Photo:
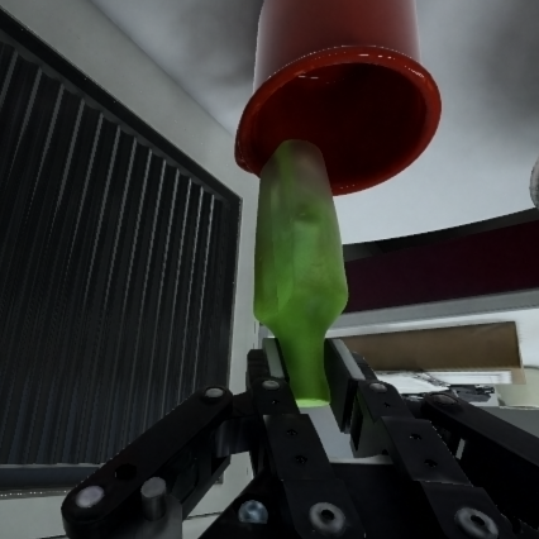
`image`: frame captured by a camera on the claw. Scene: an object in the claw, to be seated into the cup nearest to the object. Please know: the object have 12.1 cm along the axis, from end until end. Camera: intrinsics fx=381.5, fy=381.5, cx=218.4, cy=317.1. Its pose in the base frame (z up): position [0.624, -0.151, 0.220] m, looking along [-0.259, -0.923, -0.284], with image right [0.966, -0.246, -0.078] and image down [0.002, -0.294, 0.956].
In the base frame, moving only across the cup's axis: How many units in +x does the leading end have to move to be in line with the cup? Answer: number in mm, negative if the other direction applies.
20.5
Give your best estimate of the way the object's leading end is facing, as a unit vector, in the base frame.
[-0.07, -0.05, -1.00]
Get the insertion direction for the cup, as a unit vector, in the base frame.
[0.00, 0.00, -1.00]
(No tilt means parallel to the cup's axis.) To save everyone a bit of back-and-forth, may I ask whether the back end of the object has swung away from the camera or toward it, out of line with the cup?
Toward
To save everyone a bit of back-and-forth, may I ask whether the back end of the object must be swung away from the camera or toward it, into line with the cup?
Away
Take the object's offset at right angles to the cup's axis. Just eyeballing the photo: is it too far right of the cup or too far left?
It's too far left.
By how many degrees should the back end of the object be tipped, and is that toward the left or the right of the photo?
4°, toward the left.
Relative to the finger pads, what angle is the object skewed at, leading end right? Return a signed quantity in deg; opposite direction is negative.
0
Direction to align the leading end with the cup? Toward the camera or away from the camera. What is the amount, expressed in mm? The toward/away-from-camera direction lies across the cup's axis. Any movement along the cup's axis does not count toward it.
Toward, 6.8 mm
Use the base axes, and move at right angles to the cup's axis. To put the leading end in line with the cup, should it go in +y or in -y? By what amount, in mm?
+y, 6.2 mm
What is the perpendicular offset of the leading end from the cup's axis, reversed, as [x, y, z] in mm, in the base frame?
[20.5, 6.2, 0.0]
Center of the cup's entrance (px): [332, 142]
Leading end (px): [290, 162]
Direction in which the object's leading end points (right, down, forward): [0.02, -0.94, 0.34]
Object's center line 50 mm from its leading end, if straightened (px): [287, 251]
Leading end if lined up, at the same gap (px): [332, 149]
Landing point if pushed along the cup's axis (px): [290, 155]
